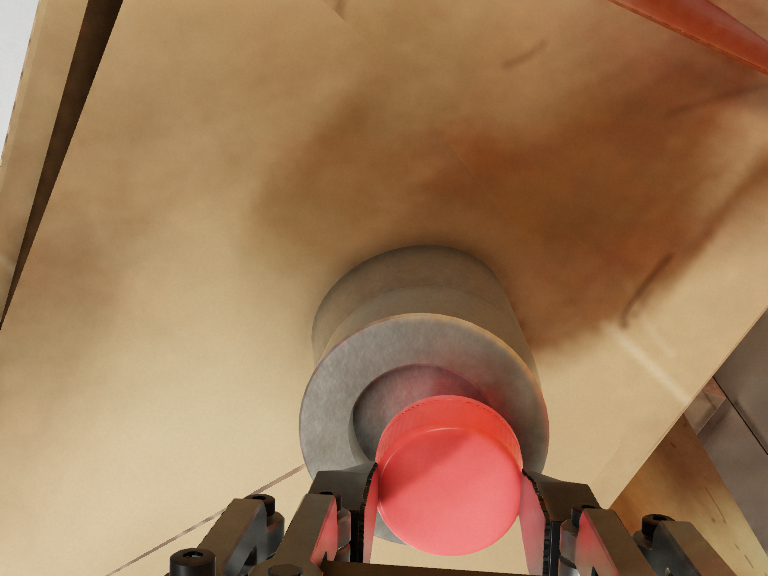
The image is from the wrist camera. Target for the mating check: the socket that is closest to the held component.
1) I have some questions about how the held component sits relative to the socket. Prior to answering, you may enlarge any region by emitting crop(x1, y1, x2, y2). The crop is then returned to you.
crop(310, 206, 680, 576)
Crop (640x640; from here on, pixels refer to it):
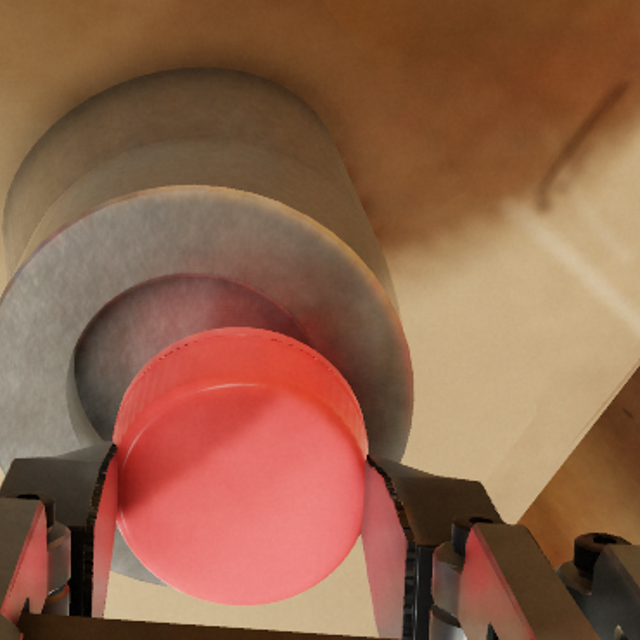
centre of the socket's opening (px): [194, 395]
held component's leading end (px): [239, 441]
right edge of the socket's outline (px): [324, 407]
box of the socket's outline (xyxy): [66, 273, 323, 512]
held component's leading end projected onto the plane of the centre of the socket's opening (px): [240, 426]
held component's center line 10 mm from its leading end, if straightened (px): [238, 469]
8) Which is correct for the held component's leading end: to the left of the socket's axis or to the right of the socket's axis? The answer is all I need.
right
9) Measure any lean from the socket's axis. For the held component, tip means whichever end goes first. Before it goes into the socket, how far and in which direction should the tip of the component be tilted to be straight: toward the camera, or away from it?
3° away from the camera
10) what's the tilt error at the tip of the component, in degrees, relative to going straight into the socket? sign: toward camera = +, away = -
+3°
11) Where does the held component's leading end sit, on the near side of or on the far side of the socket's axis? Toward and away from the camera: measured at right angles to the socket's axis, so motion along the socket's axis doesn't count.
far side
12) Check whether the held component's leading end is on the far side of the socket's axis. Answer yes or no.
yes
